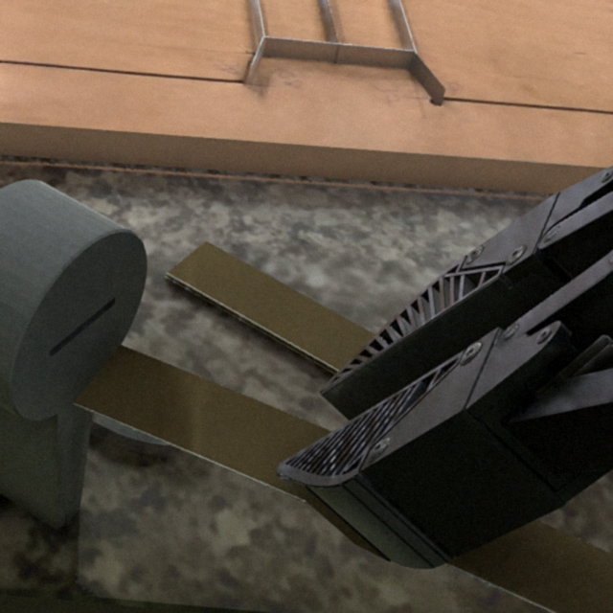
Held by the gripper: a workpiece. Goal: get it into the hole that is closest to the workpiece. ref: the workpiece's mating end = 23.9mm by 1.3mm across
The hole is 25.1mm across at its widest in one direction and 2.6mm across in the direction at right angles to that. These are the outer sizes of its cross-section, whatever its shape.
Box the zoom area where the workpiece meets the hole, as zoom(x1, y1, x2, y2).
zoom(0, 233, 380, 613)
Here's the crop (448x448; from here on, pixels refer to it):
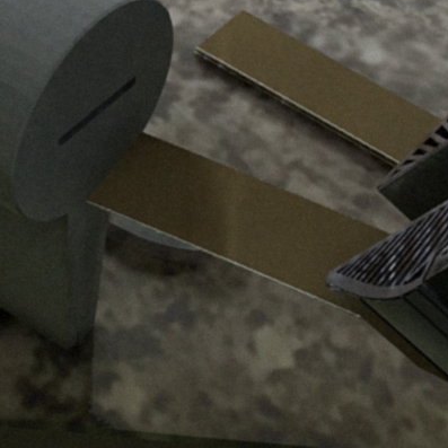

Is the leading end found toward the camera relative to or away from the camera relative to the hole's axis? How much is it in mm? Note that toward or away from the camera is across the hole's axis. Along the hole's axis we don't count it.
away, 9.8 mm

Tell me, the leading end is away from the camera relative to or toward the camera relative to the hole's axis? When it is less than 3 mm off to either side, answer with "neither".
away

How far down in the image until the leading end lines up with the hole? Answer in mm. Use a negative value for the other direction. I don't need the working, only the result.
-8.1

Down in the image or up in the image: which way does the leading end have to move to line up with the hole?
up

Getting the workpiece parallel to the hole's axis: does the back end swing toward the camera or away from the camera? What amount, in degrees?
toward, 6°

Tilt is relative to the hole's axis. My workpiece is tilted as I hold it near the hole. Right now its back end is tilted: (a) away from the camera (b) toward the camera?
a
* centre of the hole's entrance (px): (97, 111)
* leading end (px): (115, 166)
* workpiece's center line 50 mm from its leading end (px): (330, 259)
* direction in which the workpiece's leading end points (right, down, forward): [-0.91, -0.37, 0.18]
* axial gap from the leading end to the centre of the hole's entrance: 5.5 mm
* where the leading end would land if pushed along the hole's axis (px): (94, 154)
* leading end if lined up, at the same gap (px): (119, 123)
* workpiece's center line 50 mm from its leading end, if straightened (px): (312, 284)
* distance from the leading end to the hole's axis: 12.7 mm
